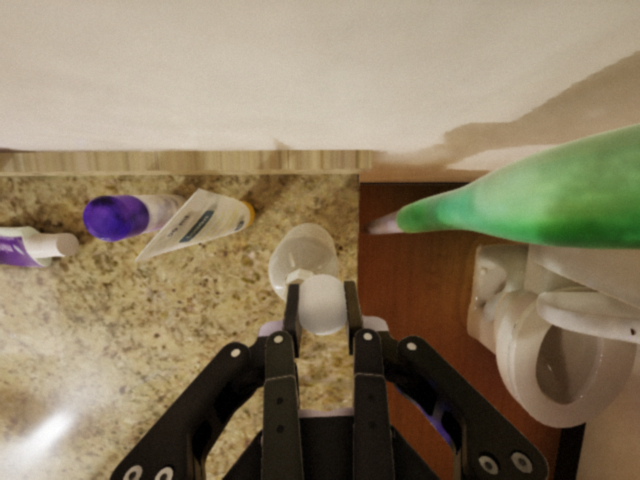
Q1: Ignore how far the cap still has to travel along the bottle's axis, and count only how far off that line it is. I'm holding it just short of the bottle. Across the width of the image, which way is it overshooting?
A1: To the right.
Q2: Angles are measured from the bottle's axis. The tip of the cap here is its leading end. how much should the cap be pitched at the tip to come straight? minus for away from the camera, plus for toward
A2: -17°
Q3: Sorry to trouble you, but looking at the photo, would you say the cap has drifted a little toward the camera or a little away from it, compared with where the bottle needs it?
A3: toward
